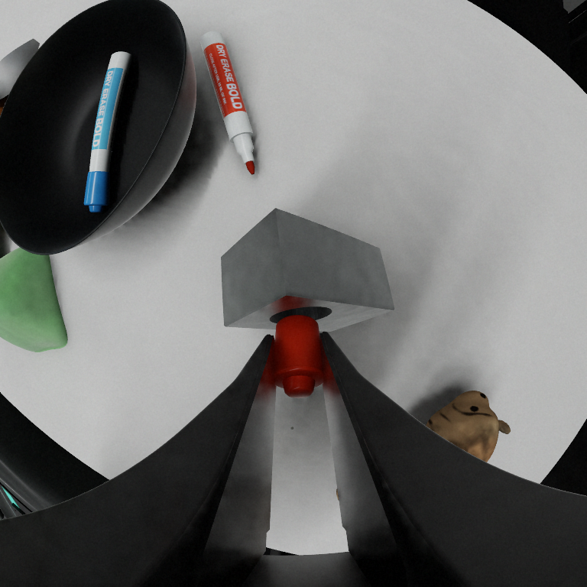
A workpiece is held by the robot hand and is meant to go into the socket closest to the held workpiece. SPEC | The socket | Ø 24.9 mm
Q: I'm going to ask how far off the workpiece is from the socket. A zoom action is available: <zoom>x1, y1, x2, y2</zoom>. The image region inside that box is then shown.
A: <zoom>220, 270, 370, 420</zoom>
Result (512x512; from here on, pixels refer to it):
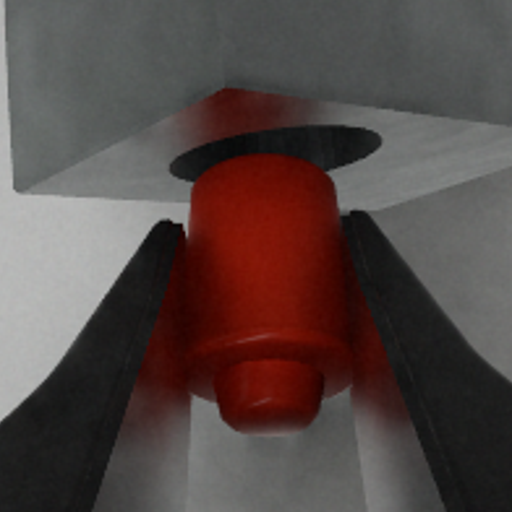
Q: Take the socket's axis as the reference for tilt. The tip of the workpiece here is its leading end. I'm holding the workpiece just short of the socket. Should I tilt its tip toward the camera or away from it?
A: Toward the camera.
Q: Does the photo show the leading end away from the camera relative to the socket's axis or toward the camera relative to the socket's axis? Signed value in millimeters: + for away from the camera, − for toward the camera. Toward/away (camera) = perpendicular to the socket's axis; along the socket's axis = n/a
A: 2
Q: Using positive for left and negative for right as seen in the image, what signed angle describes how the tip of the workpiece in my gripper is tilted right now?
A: -5°
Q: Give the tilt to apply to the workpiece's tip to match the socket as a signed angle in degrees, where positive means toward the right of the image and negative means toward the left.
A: -5°
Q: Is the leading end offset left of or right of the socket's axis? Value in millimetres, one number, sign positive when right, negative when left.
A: -2
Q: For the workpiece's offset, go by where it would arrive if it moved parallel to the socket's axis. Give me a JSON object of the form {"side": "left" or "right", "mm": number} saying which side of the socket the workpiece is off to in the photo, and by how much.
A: {"side": "left", "mm": 2}
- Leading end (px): [263, 193]
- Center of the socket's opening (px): [276, 157]
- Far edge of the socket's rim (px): [278, 180]
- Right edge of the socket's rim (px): [382, 142]
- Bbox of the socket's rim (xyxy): [168, 125, 383, 184]
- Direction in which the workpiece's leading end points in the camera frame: [-0.02, -0.77, 0.64]
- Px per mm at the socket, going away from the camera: 2.1
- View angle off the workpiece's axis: 57 deg
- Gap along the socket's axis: 4 mm
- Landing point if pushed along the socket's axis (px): [259, 163]
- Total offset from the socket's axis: 3 mm
